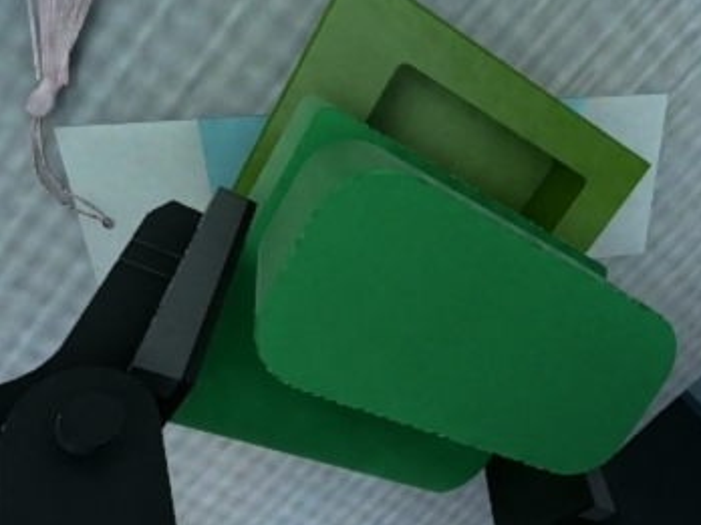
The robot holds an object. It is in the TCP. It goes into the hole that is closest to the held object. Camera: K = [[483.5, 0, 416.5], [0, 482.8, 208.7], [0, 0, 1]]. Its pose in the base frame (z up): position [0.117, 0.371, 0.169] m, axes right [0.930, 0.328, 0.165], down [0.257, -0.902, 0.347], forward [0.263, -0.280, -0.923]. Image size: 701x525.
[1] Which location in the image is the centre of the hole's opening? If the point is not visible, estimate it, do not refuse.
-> (439, 222)

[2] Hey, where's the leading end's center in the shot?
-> (363, 280)

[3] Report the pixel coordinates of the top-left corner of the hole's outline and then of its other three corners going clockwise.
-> (401, 59), (589, 179), (468, 349), (281, 266)

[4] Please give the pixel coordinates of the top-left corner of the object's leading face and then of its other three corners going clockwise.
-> (306, 89), (532, 222), (406, 425), (164, 348)

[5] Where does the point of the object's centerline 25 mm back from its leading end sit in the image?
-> (387, 334)

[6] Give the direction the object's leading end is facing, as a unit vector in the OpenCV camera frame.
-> [-0.29, -0.27, 0.92]

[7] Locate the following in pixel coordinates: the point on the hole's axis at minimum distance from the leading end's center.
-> (461, 261)

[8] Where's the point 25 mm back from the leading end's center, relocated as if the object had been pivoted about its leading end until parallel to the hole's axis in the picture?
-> (371, 344)

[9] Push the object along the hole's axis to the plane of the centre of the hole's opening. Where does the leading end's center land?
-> (357, 236)

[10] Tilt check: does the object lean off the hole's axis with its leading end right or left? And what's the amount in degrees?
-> 8 degrees left

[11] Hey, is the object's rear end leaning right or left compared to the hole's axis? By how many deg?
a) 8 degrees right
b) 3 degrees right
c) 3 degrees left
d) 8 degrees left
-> a

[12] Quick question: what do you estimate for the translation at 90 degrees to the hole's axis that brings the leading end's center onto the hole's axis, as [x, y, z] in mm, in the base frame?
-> [21.4, 10.7, 0.0]

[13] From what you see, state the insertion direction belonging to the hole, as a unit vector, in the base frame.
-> [0.00, 0.00, -1.00]

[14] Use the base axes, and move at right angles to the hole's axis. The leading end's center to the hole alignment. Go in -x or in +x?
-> +x

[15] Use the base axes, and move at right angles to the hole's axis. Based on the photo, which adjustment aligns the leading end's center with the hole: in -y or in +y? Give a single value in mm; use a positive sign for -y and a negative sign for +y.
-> -10.7

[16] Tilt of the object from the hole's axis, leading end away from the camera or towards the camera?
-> away

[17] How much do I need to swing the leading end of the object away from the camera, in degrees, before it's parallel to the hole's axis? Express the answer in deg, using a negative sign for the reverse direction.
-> -2

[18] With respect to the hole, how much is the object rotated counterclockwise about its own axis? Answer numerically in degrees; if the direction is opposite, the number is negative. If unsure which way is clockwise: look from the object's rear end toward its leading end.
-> -1

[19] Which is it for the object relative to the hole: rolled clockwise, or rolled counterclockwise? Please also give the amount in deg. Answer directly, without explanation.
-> 1 degree clockwise
